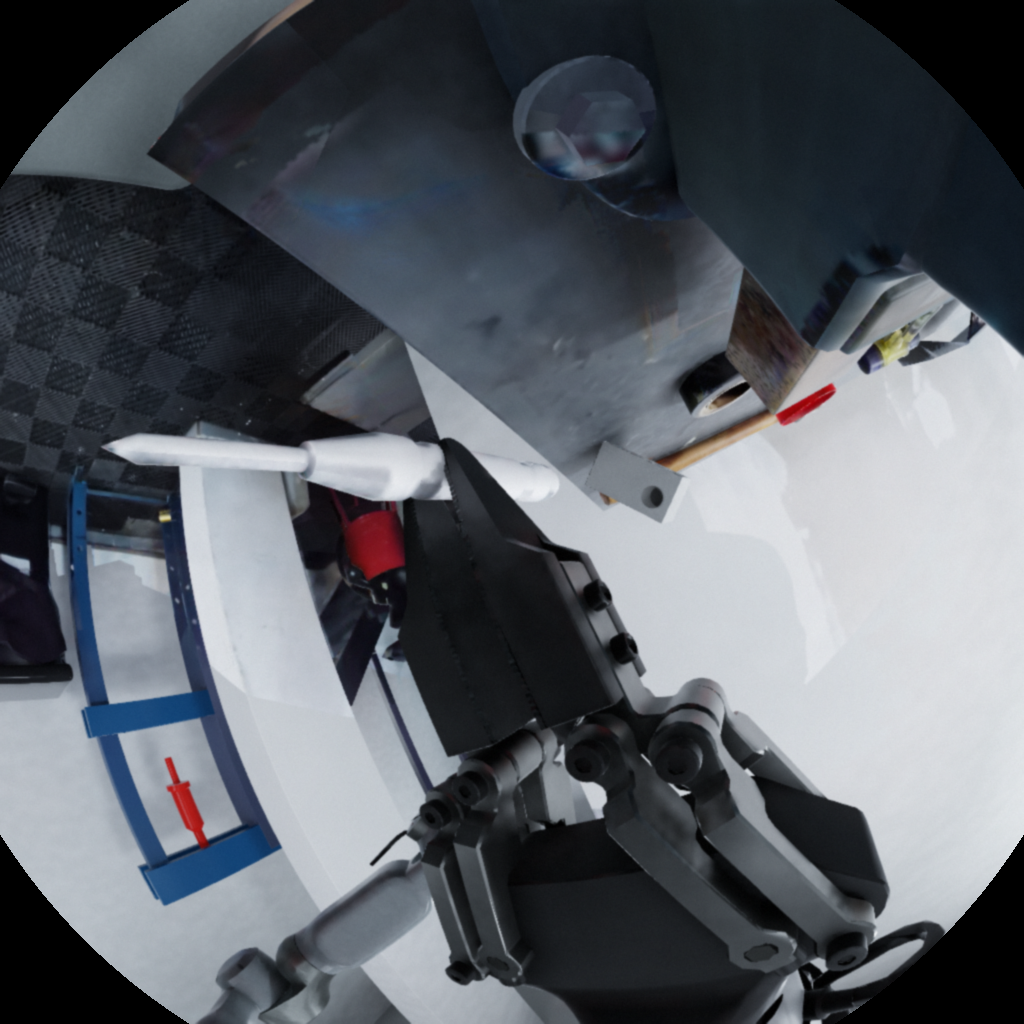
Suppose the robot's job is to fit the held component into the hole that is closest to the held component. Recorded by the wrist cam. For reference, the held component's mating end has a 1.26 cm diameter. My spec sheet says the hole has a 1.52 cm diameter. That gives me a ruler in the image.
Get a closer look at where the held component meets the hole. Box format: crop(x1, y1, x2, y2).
crop(420, 310, 730, 620)
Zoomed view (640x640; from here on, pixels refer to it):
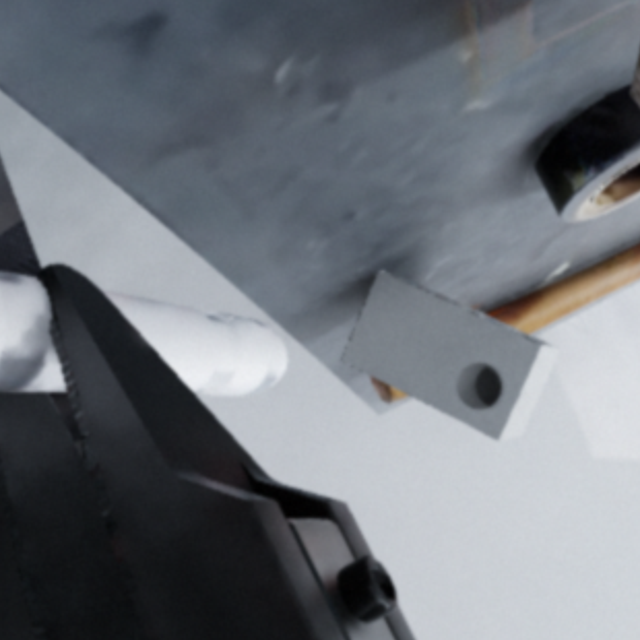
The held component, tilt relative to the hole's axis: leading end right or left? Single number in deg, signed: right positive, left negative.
-6
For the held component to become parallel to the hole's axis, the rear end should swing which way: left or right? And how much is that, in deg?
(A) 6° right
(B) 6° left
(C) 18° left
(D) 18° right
B
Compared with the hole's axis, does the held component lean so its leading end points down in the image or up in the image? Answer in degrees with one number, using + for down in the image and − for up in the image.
1
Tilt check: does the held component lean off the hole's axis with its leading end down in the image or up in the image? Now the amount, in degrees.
Down, 1°
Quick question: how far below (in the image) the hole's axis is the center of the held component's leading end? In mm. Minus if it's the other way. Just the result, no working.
-5
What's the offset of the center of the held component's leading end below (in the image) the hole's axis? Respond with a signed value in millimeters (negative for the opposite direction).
-5
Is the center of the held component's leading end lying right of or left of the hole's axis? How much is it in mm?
0 mm
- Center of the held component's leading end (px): (263, 359)
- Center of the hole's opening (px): (479, 386)
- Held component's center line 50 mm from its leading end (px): (97, 341)
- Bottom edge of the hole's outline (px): (478, 410)
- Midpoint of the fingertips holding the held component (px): (18, 288)
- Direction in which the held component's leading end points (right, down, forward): [0.46, -0.02, 0.89]
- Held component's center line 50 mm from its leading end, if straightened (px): (64, 350)
